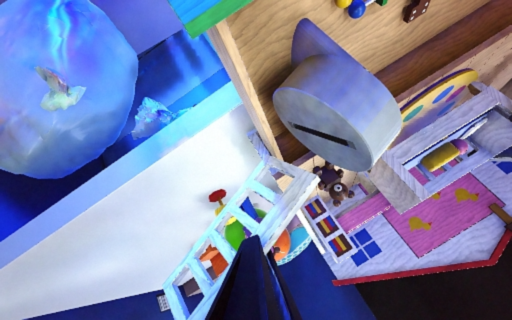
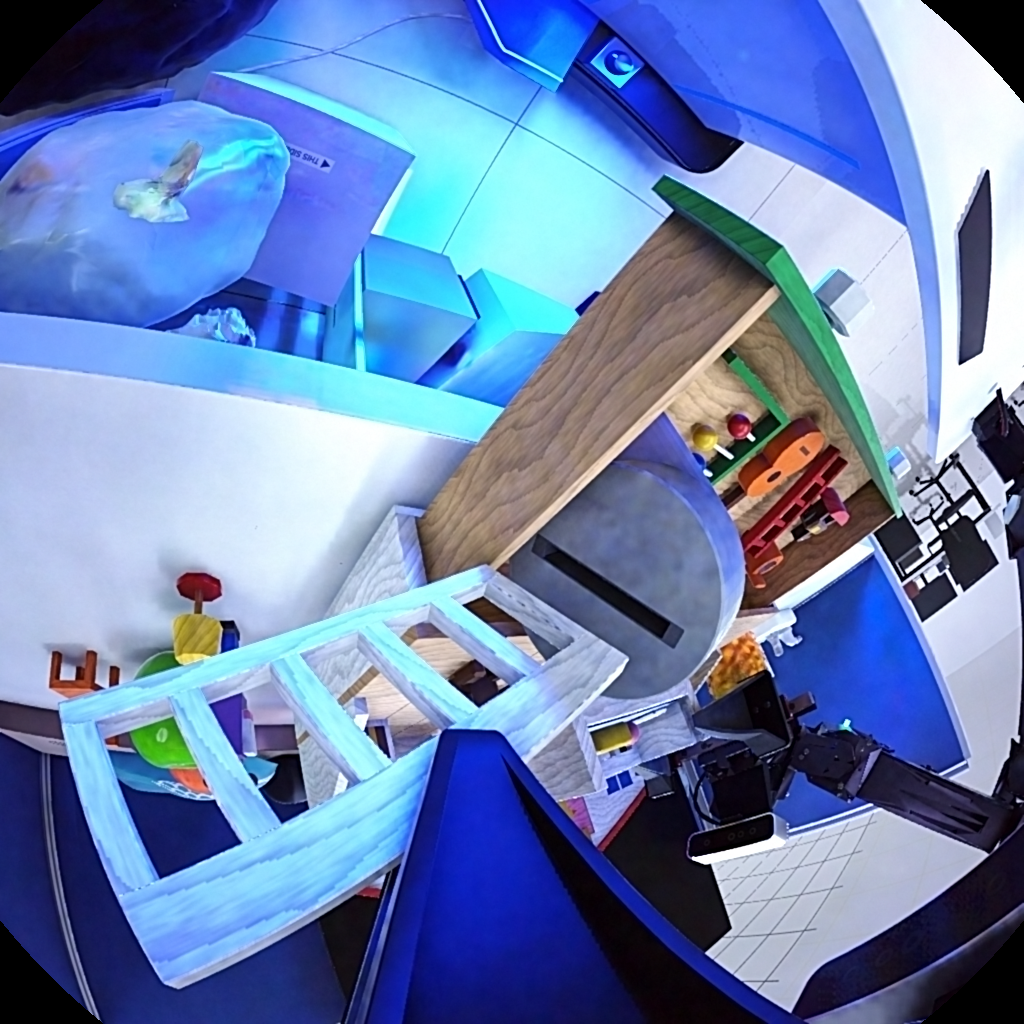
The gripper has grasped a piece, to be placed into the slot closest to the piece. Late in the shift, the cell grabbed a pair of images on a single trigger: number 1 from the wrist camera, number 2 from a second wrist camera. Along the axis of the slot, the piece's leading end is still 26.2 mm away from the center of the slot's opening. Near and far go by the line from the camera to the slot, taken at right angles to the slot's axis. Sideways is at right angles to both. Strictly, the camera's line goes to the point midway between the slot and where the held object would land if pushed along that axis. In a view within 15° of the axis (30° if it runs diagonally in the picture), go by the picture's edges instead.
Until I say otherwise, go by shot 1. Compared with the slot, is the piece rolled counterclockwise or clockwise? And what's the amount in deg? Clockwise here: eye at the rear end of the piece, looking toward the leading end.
1.3 deg counterclockwise

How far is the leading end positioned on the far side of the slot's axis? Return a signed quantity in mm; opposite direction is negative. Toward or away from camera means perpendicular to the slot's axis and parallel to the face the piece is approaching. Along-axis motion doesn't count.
0

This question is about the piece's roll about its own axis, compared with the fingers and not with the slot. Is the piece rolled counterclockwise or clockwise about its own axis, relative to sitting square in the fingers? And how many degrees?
1.8 deg counterclockwise

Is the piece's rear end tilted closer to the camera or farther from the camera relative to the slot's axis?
closer

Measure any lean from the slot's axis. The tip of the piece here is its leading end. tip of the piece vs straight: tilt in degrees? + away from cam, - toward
+2.7°

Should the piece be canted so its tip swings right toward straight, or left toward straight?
Right

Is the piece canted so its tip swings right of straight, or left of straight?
Left

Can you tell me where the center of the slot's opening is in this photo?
(317, 133)

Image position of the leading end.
(290, 165)

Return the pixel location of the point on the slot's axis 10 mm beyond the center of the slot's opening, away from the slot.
(307, 145)

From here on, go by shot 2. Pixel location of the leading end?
(549, 615)

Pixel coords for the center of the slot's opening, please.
(602, 588)

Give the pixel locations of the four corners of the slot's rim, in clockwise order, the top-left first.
(547, 541), (670, 623), (661, 639), (541, 557)

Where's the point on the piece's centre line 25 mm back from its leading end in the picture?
(483, 654)

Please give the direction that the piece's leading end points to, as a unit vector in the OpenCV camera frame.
[0.61, -0.15, 0.78]

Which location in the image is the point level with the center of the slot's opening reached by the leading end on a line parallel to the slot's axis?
(602, 589)

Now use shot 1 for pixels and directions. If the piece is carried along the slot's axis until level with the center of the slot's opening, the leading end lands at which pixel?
(317, 133)
